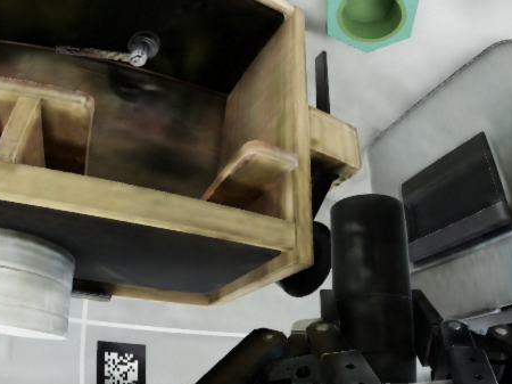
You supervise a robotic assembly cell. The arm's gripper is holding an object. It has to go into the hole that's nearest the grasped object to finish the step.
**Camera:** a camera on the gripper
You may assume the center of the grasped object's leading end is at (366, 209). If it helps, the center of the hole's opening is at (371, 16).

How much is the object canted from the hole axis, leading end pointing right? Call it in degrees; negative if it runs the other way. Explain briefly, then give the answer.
Leading end at (366, 209)
50 mm back along its center line: (372, 308)
If it were straight, that would be at (376, 307)
The difference has a component of 4.0 px left
At about 2.14 px/mm, that's 4.0 / 2.14 = 1.9 mm
Its back end leans asin(1.9 / 50) = 2° that way, so its leading end points right
Answer: 2

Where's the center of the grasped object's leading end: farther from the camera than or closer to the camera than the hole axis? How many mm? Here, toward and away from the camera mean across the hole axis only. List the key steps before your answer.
Leading end at (366, 209), hole at (371, 16)
Gap along the axis ≈ 135.3 mm
Pushed straight in, it lands at (344, 46)
Its miss has a component of 24.9 px farther from the camera
Scale that way ≈ 1.11 px/mm
Offset = 24.9 / 1.11 = 22.4 mm
Answer: Farther, 22.4 mm

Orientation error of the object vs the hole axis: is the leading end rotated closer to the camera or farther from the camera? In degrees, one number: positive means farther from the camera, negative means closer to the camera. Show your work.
If it were straight, the object would be seen about 64° from end-on
It's seen about 67° from end-on
Its back end leans 67 - 64 = 3° farther from the camera, so its leading end points closer to the camera
Answer: -3

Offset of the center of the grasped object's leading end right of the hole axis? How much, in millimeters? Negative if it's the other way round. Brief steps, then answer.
Leading end at (366, 209), hole at (371, 16)
Gap along the axis ≈ 135.3 mm
Pushed straight in, it lands at (344, 46)
Its miss has a component of 33.3 px left
Scale that way ≈ 1.44 px/mm
Offset = 33.3 / 1.44 = 23.1 mm
Answer: -23.1

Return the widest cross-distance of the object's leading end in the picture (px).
74 px

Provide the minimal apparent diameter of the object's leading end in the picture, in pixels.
30 px

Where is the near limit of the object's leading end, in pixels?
(362, 193)

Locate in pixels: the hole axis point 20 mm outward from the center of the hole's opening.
(376, 31)

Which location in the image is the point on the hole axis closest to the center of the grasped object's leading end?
(412, 181)
